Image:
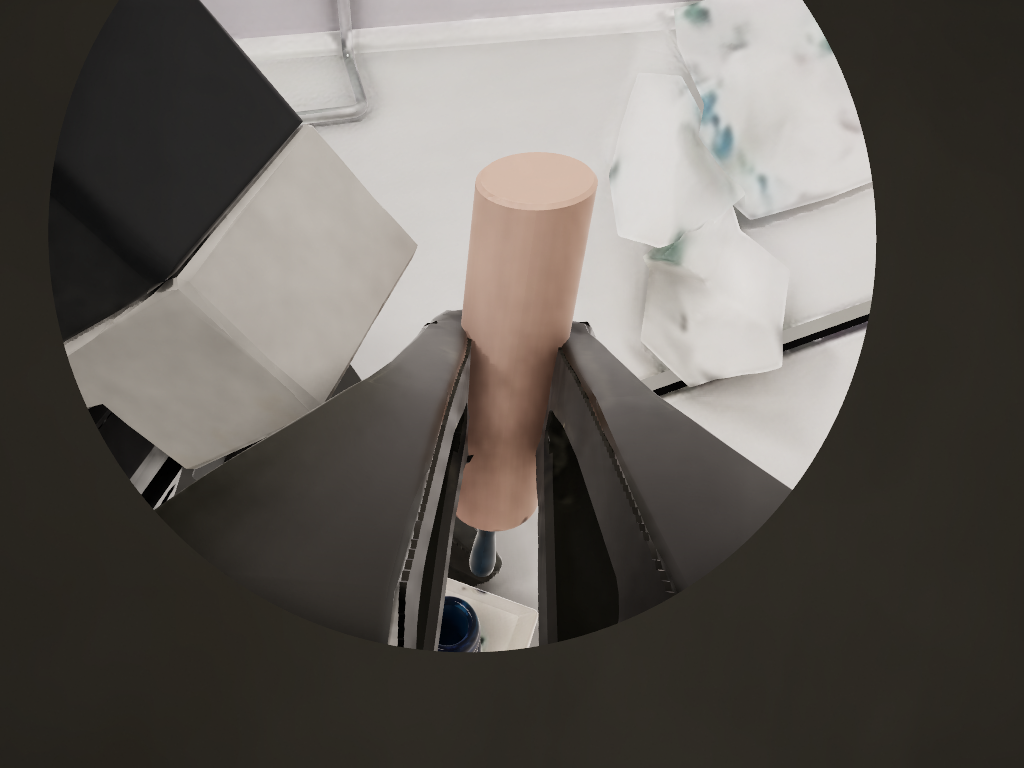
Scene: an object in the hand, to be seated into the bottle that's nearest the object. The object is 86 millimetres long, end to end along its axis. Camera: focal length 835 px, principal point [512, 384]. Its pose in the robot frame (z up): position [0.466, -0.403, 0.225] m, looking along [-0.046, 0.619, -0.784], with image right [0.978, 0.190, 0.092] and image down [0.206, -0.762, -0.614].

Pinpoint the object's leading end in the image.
[481, 569]
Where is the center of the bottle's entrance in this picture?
[447, 623]
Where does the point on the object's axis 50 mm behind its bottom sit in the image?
[506, 389]
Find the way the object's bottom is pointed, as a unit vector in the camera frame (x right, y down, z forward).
[-0.10, 0.67, 0.74]
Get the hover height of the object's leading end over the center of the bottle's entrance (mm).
3.9 mm
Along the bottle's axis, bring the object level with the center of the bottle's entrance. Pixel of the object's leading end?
[479, 578]
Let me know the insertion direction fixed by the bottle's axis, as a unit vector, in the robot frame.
[0.00, 0.00, -1.00]
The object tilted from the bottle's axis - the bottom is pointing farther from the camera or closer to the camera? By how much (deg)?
Closer, 4.3 degrees
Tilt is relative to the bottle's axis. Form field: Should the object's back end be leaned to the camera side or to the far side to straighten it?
The back end should be leaned 4.3° to the camera side.
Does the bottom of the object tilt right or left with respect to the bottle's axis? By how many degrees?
Left, 0.1 degrees
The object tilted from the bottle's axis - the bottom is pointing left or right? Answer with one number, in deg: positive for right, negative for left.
-0.1
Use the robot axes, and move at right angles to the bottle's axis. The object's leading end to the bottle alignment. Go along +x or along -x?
-x
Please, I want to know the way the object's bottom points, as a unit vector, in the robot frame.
[0.01, -0.07, -1.00]
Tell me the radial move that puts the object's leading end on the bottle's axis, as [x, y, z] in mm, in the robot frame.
[-3.8, -9.9, 0.0]
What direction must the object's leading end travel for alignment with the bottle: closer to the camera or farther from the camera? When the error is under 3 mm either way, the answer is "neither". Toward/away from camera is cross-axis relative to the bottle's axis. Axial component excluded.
Closer
